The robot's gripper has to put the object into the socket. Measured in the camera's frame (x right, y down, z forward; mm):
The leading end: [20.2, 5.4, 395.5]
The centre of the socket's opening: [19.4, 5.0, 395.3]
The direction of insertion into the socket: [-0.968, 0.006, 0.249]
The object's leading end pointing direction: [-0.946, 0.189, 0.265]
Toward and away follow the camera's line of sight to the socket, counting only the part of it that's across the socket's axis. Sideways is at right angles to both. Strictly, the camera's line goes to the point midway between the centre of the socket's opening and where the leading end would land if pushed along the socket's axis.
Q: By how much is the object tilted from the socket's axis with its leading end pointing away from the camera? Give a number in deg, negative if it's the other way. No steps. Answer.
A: 1
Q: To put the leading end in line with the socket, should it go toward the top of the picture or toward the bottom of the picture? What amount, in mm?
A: 0 mm
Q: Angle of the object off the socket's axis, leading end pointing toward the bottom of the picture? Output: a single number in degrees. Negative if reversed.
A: 11
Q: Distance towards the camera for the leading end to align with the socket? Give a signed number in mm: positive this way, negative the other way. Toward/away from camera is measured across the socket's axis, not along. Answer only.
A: 0
